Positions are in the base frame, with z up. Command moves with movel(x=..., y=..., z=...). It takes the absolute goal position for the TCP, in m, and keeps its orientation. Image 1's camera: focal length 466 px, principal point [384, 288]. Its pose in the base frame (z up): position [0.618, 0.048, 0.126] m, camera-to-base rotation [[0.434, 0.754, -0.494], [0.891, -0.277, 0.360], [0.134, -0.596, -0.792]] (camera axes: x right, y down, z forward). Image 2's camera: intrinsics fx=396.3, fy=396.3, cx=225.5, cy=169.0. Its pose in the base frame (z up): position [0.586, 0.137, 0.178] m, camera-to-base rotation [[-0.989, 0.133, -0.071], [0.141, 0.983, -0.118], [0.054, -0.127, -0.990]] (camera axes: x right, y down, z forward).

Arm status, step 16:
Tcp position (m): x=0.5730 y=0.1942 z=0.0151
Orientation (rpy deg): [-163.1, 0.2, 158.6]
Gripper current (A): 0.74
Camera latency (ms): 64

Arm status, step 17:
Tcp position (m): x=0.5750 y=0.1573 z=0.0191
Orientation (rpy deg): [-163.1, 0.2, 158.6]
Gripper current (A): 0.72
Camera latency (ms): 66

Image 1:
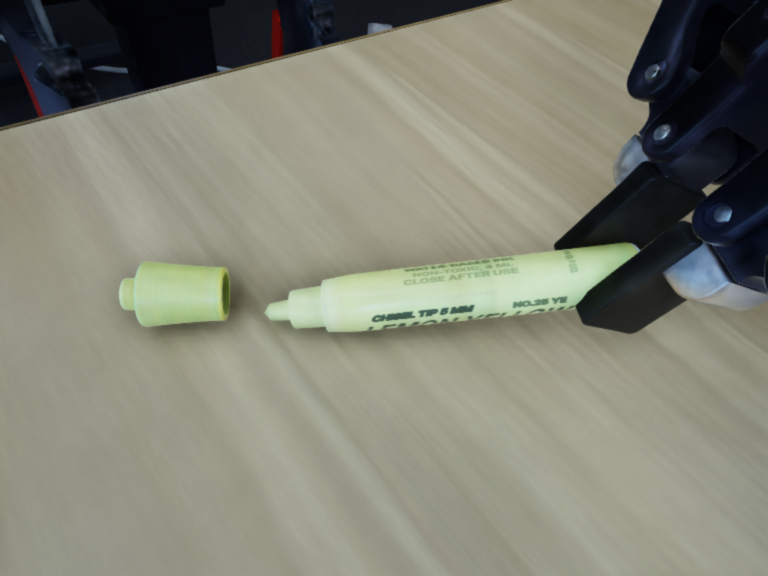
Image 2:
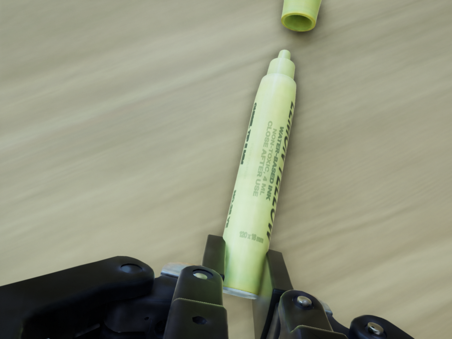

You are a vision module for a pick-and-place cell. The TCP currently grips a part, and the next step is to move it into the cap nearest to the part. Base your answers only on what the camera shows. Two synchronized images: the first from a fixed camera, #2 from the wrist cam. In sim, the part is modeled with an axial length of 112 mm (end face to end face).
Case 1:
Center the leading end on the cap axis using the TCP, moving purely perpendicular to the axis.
movel(x=0.5728, y=0.1581, z=0.0259)
